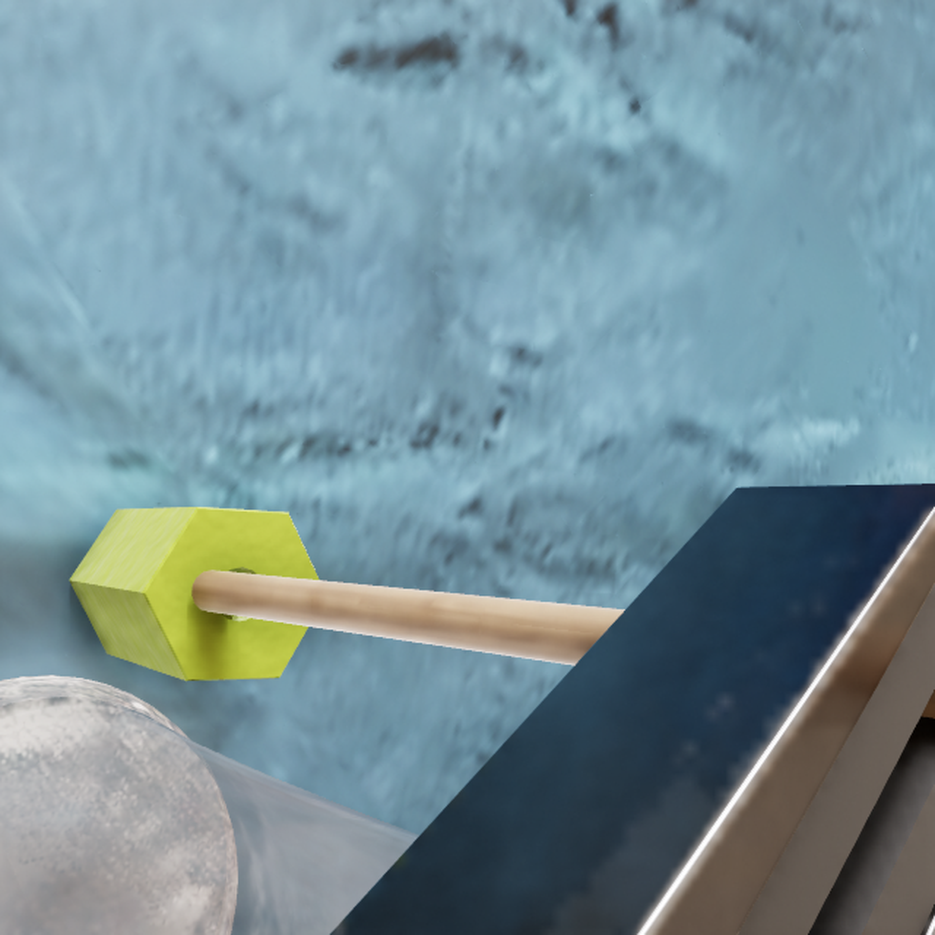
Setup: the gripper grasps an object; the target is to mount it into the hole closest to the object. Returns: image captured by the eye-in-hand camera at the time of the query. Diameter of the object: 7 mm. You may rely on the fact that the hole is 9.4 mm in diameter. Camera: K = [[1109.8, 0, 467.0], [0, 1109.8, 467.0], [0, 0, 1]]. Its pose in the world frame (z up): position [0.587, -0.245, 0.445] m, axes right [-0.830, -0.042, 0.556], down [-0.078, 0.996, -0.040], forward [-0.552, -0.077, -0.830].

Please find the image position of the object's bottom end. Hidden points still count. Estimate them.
[208, 590]

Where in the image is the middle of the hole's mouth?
[240, 594]

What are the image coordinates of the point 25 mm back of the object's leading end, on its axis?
[289, 600]

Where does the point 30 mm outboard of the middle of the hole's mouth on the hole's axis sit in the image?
[316, 605]

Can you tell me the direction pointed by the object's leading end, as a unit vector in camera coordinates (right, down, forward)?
[-0.67, 0.02, 0.74]

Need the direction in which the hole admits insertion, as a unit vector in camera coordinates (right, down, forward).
[-0.56, 0.04, 0.83]

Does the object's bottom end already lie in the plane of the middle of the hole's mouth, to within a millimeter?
yes

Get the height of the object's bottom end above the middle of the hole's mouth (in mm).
0.7

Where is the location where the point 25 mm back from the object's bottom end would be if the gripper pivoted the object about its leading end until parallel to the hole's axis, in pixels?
[268, 599]

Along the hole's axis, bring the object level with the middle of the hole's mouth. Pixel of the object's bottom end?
[206, 590]

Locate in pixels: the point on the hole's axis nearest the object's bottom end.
[241, 594]

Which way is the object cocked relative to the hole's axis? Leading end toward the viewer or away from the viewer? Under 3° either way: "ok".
toward

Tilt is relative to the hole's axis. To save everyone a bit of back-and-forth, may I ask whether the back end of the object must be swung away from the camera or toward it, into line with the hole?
Toward

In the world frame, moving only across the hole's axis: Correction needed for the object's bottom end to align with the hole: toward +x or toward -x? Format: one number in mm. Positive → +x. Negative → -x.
-6.1

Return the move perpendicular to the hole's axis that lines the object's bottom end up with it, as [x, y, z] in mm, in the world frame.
[-6.1, 0.6, 0.0]

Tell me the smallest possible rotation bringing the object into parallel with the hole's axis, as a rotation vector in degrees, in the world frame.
[0, 8, 0]

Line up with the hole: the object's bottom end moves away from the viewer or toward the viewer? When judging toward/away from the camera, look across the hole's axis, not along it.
away

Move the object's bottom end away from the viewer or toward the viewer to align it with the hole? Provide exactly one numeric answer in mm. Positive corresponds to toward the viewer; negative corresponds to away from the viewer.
-6.1

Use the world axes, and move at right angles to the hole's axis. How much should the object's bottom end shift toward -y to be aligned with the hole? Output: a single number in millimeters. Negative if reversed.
-0.6

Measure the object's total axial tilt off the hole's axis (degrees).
8
